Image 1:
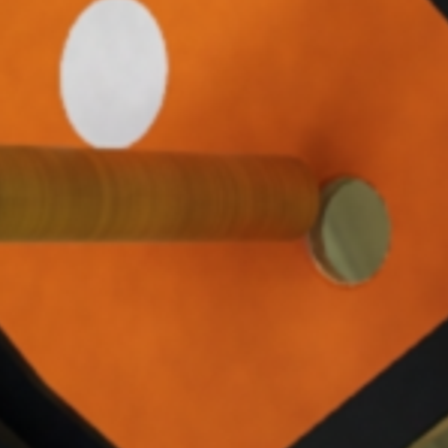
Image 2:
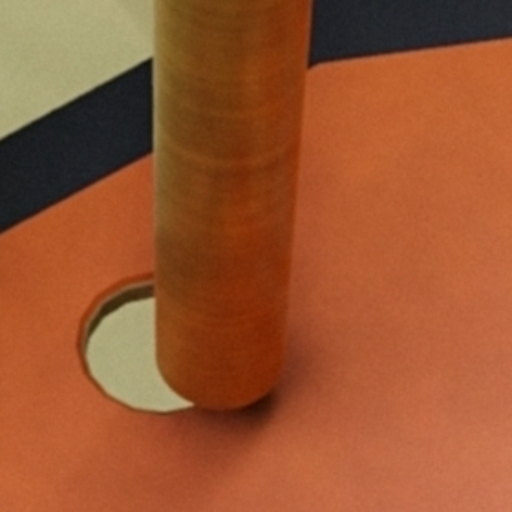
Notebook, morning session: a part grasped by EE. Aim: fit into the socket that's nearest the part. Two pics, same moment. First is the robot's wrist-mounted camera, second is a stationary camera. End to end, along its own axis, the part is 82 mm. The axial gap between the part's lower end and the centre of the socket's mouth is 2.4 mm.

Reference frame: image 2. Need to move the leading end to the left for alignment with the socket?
Yes

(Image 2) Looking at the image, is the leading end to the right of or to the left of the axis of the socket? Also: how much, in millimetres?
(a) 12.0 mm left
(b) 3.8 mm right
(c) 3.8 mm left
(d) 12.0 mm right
b

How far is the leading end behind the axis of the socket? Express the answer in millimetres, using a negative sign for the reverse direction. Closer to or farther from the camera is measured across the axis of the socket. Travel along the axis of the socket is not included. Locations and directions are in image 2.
-3.0

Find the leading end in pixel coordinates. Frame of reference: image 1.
(296, 198)

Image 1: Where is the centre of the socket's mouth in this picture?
(345, 231)

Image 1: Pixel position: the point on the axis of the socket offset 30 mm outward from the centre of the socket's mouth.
(107, 230)

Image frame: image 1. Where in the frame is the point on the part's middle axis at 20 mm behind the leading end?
(143, 196)

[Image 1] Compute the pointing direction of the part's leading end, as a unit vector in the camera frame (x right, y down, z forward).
[0.77, 0.04, 0.64]

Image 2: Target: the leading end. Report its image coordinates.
(219, 365)

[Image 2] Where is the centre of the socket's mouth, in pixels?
(159, 341)

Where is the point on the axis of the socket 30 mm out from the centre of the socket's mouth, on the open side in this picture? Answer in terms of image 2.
(163, 67)

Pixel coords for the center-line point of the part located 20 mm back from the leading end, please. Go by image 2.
(225, 189)

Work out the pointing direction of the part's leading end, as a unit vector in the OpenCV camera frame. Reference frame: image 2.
[0.15, 0.53, 0.83]

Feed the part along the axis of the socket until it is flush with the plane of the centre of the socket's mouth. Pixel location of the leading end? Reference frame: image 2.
(218, 384)

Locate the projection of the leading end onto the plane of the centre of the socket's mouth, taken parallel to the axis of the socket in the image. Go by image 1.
(313, 199)

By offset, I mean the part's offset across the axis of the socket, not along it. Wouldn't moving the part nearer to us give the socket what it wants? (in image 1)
Yes

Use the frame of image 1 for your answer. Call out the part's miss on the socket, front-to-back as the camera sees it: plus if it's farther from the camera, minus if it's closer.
+3.8 mm

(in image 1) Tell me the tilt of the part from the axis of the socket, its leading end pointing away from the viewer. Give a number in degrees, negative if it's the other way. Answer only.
0

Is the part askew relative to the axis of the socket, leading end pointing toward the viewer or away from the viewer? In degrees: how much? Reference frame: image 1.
0 deg
